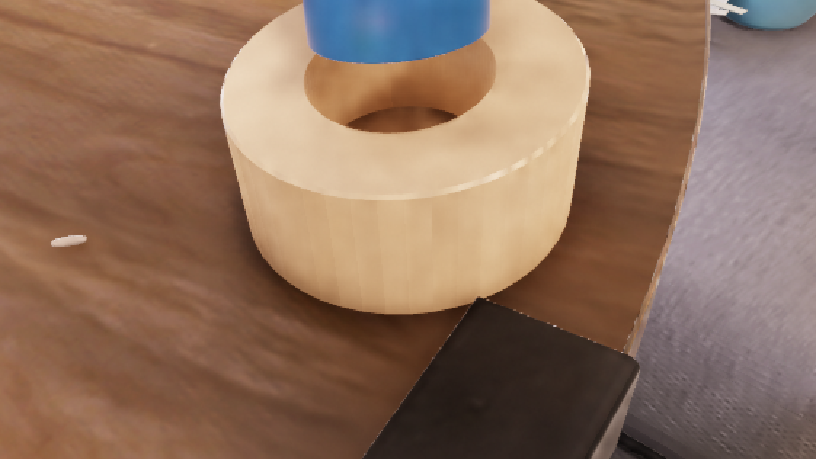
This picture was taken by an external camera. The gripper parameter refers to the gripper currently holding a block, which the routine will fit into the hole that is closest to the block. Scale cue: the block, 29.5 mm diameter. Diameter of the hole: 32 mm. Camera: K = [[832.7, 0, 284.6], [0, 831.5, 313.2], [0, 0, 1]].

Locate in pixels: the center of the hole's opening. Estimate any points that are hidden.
[398, 71]
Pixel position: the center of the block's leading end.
[397, 32]
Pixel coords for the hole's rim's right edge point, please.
[496, 62]
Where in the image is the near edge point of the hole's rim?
[401, 132]
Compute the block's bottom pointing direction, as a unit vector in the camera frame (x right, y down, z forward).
[0.13, 0.81, 0.58]
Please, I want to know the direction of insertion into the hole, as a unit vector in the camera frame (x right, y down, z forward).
[0.15, 0.63, 0.77]
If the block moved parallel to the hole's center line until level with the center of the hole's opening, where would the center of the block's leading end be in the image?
[399, 65]
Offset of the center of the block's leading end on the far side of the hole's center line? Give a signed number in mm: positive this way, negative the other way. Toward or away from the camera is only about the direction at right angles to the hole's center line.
1.7
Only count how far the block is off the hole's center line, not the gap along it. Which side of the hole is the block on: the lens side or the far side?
the far side
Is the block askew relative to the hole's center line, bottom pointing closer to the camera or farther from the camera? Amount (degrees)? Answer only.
closer, 15 deg
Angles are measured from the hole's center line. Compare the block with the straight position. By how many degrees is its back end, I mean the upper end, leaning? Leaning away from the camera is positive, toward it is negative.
+15°
